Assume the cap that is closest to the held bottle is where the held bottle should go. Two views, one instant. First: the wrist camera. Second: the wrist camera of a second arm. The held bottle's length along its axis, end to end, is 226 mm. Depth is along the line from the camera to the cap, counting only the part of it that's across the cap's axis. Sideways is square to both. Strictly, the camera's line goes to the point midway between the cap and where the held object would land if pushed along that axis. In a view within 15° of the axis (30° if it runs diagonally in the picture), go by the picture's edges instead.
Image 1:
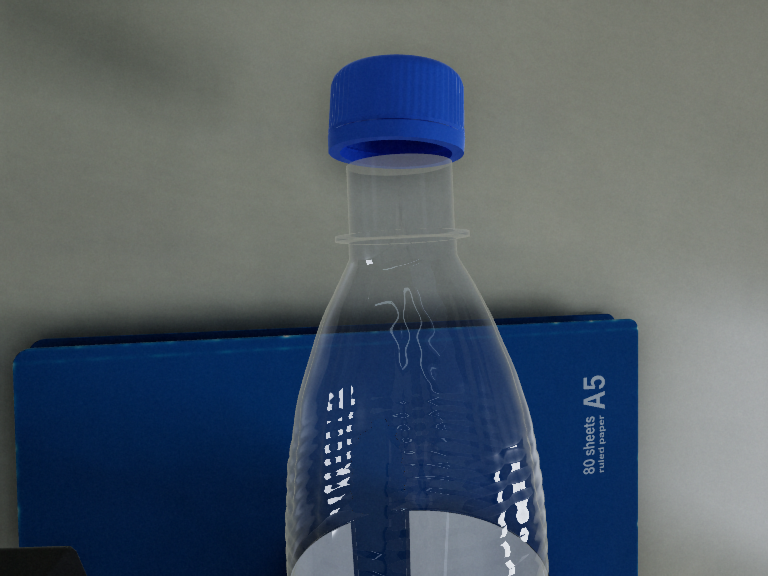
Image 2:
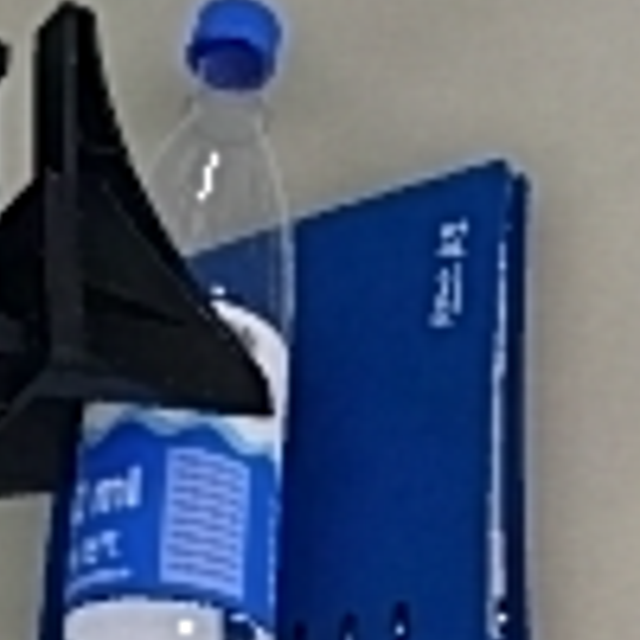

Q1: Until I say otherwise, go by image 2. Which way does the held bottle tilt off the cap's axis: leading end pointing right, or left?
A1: Left

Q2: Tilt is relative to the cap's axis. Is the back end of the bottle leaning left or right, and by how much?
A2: Right, 2°

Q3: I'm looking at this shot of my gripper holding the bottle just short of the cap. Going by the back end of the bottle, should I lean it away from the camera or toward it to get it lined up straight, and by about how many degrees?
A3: Away from the camera, 3°

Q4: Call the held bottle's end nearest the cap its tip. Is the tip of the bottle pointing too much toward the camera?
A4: No

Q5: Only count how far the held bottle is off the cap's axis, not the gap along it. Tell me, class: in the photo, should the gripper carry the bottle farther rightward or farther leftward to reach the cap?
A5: It should carry it farther leftward.

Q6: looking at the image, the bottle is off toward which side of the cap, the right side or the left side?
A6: the right side
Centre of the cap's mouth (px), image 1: (396, 154)
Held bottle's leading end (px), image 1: (398, 165)
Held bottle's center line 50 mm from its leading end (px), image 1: (408, 374)
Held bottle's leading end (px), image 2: (235, 71)
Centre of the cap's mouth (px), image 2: (229, 63)
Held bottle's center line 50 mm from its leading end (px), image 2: (211, 203)
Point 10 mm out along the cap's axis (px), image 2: (223, 89)
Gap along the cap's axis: 2.0 mm
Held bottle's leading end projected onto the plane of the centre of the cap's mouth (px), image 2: (236, 66)
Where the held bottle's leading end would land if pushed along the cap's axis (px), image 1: (399, 157)

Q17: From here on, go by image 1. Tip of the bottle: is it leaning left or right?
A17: Left.

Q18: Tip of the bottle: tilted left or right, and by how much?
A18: Left by 4°
